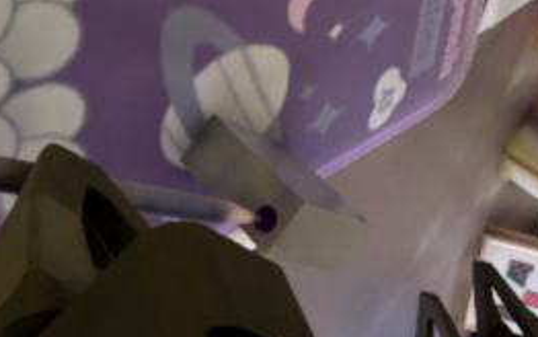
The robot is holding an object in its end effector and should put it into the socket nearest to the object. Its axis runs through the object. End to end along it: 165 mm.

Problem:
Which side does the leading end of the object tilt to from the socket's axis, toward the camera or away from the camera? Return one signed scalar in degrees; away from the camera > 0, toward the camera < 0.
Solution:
7
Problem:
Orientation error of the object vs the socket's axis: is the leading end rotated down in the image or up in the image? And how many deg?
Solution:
up, 3°
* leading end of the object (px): (260, 219)
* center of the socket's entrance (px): (265, 219)
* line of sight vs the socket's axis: 36°
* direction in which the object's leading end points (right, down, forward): [0.52, 0.25, 0.82]
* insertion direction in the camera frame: [0.61, 0.31, 0.73]
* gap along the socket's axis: 2.9 mm
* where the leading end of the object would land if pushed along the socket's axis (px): (265, 220)
